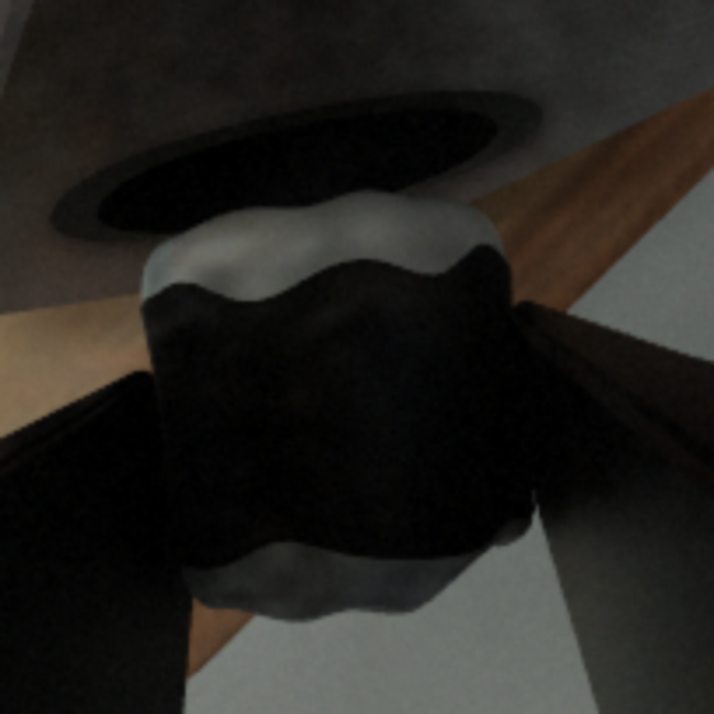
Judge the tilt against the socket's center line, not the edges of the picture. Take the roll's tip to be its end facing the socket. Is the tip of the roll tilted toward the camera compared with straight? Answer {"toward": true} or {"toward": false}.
{"toward": false}

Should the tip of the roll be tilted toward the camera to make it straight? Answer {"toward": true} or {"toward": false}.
{"toward": true}

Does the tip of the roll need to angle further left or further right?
Further left

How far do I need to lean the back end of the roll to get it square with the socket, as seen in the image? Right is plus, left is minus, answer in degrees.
6°
